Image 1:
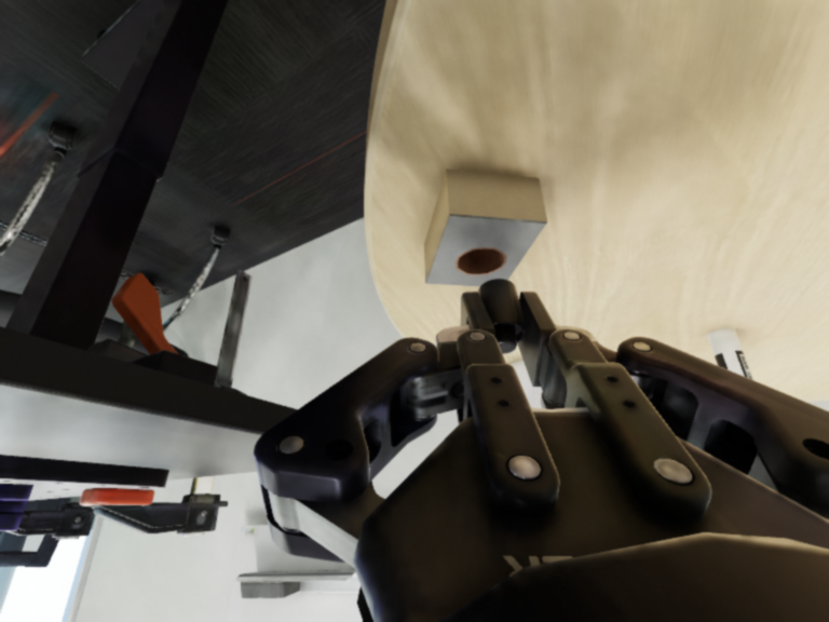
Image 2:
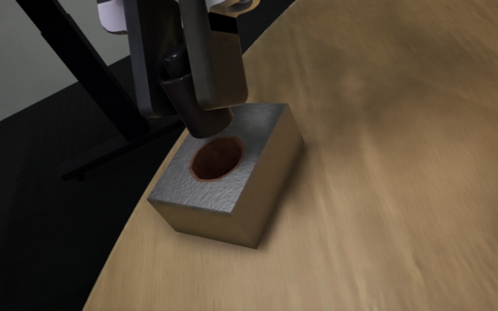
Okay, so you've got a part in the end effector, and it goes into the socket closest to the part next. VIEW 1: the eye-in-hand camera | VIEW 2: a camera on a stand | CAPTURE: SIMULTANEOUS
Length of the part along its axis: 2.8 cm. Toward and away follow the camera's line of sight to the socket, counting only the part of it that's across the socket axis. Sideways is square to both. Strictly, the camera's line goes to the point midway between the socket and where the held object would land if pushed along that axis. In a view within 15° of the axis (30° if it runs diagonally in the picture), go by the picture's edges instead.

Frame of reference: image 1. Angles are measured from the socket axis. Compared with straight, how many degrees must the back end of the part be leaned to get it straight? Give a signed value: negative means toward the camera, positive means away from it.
+10.9°
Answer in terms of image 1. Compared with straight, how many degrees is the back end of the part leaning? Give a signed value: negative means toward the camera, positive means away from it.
-10.9°
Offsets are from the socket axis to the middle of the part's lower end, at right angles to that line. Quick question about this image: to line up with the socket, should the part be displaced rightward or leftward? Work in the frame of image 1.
It should be displaced leftward.
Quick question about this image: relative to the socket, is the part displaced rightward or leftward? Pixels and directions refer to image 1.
It's displaced rightward.
